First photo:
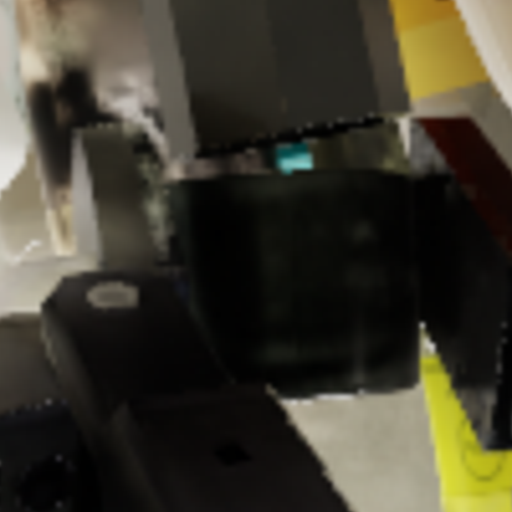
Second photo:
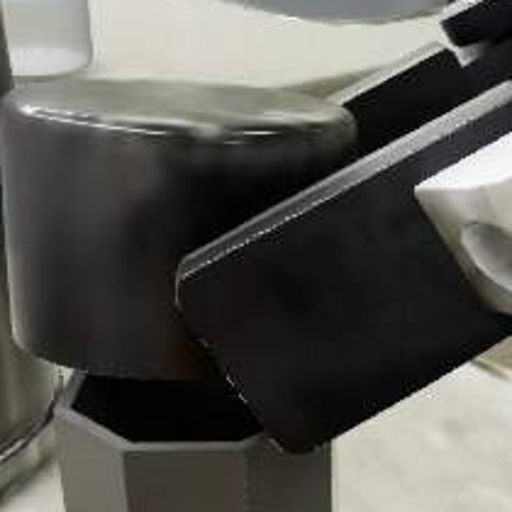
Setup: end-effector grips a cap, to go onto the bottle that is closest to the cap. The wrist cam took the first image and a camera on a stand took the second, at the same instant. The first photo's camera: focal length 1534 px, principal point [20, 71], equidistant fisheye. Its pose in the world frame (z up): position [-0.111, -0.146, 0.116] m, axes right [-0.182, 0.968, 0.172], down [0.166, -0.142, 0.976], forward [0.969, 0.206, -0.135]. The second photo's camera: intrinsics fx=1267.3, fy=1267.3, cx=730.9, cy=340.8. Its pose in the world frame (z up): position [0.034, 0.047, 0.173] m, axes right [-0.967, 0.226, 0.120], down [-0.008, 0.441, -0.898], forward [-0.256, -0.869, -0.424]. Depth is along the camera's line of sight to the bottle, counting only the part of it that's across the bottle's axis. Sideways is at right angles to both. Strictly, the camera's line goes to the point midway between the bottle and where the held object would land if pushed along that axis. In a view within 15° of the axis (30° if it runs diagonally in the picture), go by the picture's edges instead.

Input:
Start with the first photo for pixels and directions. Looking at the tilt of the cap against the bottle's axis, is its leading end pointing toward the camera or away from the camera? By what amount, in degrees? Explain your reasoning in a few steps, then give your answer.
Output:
If it were straight, the cap would be seen about 88° from end-on
It's seen about 84° from end-on
Its tail end leans 88 - 84 = 4° toward the camera, so its leading end points away from the camera
Answer: Away, 4 degrees
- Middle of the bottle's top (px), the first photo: [291, 138]
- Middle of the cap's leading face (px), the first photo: [268, 186]
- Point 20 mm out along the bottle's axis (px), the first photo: [323, 309]
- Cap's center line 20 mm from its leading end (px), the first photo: [278, 360]
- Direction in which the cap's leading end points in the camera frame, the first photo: [-0.04, -0.98, 0.18]
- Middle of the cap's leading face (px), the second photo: [193, 329]
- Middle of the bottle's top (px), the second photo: [203, 385]
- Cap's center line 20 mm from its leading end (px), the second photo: [189, 143]
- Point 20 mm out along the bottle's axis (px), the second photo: [191, 208]
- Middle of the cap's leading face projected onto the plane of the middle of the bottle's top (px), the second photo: [196, 370]
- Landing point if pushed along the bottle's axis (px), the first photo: [260, 144]
